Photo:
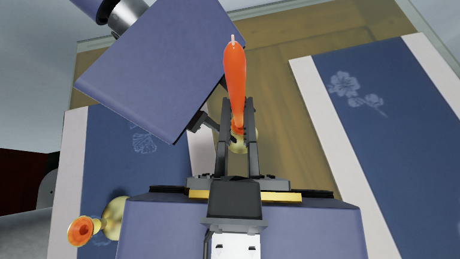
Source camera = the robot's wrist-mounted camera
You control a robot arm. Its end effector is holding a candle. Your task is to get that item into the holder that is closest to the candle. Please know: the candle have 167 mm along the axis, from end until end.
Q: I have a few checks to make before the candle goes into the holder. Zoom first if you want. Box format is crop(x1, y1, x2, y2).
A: crop(180, 90, 280, 190)
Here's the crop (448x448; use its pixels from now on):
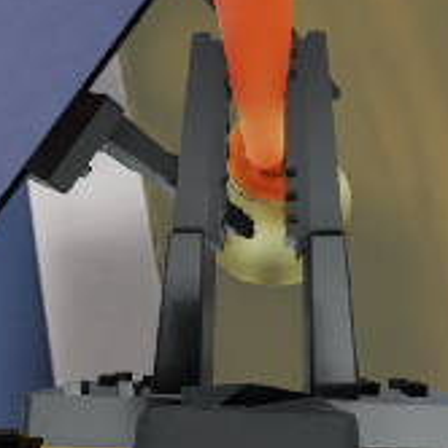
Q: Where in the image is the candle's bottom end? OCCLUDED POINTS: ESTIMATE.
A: (265, 151)
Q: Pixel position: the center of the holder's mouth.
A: (274, 154)
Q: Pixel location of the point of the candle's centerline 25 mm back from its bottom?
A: (263, 135)
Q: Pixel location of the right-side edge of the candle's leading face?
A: (283, 151)
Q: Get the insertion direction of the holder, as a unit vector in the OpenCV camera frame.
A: [0.06, 0.29, 0.95]
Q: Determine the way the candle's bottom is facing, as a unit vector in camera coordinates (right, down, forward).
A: [0.07, 0.14, 0.99]
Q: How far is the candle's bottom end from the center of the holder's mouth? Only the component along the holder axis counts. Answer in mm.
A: Can't tell exactly at this size: probably 5 to 28 mm. A closer look would settle it.
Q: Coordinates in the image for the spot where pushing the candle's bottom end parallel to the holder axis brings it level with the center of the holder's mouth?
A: (265, 160)
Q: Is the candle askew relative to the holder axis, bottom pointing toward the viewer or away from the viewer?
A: Away
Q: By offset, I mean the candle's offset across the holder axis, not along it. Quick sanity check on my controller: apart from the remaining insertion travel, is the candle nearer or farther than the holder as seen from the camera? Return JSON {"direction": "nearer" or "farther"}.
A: {"direction": "nearer"}
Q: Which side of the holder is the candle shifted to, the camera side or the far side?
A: The camera side, 2.0 mm.
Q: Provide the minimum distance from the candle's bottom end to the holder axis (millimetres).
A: 3.6
